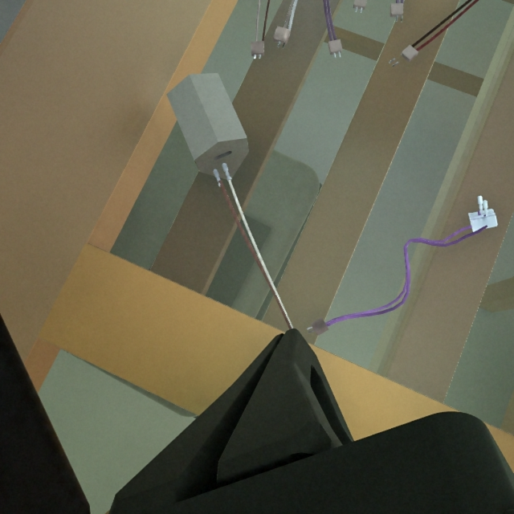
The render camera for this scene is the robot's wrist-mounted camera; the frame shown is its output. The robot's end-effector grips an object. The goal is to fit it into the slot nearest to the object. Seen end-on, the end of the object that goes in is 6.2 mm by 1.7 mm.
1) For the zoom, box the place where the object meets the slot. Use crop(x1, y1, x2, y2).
crop(150, 130, 270, 250)
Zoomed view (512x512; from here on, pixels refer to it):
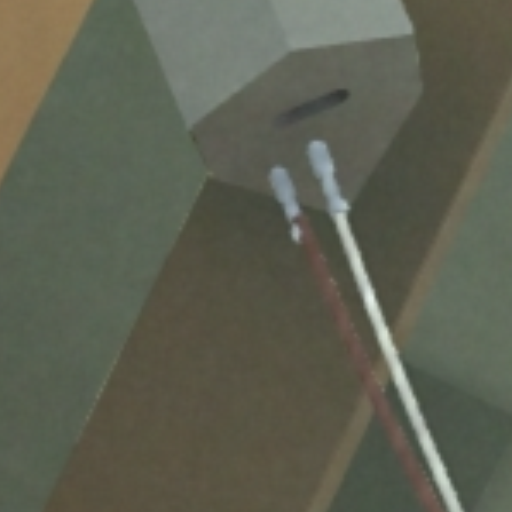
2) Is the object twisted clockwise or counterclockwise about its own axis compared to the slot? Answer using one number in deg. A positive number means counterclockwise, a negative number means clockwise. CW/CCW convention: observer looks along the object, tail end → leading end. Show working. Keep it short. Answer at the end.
Across its leading end, its midline runs from (270, 174) to (319, 135)
Matched to the slot, that would run from (262, 168) to (326, 142)
So it's rolled about 31° counterclockwise
=> +31
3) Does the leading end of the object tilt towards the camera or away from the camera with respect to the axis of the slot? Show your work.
If it were straight, the object would be seen about 67° from end-on
It's seen about 61° from end-on
Its tail end leans 67 - 61 = 6° towards the camera, so its leading end points away from the camera
=> Away
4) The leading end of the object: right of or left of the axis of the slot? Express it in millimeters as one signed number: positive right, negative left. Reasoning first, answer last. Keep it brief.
Leading end at (294, 155), slot at (310, 108)
Gap along the axis ≈ 3.5 mm
Pushed straight in, it lands at (279, 121)
Its miss has a component of 33.1 px left
Scale that way ≈ 11.13 px/mm
Offset = 33.1 / 11.13 = 3.0 mm
=> -3.0
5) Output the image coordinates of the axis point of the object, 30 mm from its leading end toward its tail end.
(417, 445)
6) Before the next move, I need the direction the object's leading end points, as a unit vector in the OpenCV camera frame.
[-0.37, -0.88, 0.29]
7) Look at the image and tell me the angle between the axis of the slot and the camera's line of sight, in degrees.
66°
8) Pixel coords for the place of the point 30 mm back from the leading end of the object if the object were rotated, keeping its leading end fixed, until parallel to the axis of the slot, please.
(423, 454)
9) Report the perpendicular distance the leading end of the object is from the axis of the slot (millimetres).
3.0 mm
